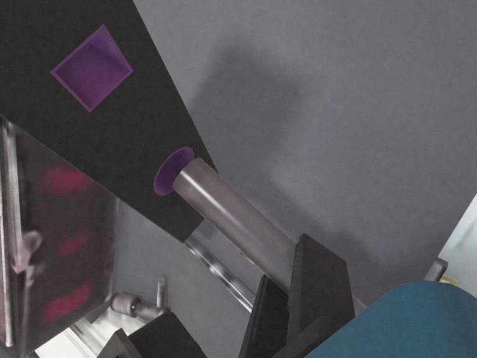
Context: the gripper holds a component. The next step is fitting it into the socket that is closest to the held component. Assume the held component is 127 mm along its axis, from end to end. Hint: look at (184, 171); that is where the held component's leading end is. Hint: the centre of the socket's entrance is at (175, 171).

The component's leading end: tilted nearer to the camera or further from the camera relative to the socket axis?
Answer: nearer
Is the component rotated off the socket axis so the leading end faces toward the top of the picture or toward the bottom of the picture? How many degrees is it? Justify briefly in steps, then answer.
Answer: Leading end at (184, 171)
50 mm back along its center line: (261, 241)
If it were straight, that would be at (264, 234)
The difference has a component of 7.1 px toward the bottom of the picture
At about 2.21 px/mm, that's 7.1 / 2.21 = 3.2 mm
Its tail end leans asin(3.2 / 50) = 4° that way, so its leading end points toward the top of the picture
Final answer: up, 4°
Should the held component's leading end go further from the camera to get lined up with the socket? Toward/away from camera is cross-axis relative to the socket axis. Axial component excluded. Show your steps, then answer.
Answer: Leading end at (184, 171), socket at (175, 171)
Gap along the axis ≈ 2.7 mm
Pushed straight in, it lands at (181, 168)
Its miss has a component of 2.7 px further from the camera
Scale that way ≈ 0.99 px/mm
Offset = 2.7 / 0.99 = 2.7 mm
Final answer: no
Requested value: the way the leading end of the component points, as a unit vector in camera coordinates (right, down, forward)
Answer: [-0.74, -0.65, 0.16]
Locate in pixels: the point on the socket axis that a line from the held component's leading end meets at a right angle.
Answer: (178, 174)
